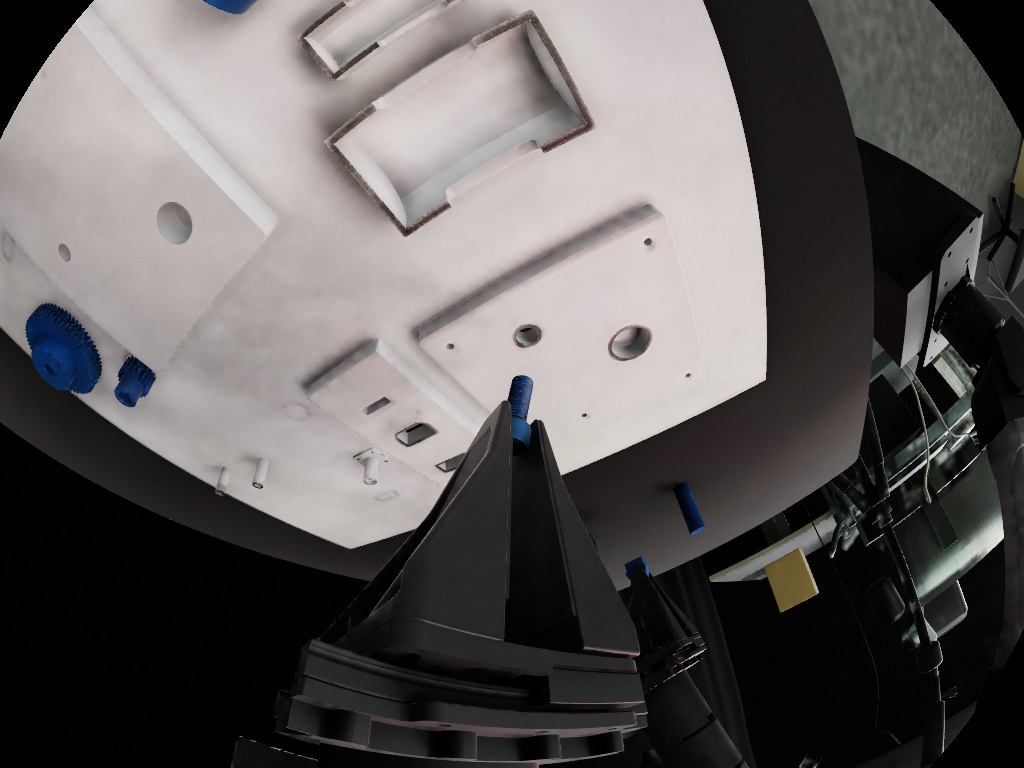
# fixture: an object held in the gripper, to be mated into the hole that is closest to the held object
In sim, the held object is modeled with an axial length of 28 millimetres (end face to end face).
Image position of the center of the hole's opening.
(527, 336)
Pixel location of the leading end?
(522, 382)
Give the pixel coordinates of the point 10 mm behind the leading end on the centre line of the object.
(518, 403)
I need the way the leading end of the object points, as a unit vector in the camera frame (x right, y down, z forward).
[0.18, -0.75, 0.63]
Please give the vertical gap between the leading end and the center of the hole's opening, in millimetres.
26
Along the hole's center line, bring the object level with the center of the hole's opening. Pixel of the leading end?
(512, 336)
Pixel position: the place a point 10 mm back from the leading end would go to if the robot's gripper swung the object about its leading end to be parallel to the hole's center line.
(527, 402)
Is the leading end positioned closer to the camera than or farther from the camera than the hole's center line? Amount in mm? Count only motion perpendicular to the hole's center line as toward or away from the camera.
2 mm closer
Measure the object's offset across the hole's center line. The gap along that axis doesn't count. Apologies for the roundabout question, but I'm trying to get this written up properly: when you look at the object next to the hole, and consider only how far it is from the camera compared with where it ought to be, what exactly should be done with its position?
Move it farther from the camera
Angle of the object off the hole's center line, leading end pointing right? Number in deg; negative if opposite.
19
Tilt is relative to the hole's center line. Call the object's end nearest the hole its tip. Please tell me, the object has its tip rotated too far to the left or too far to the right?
Too far to the right.
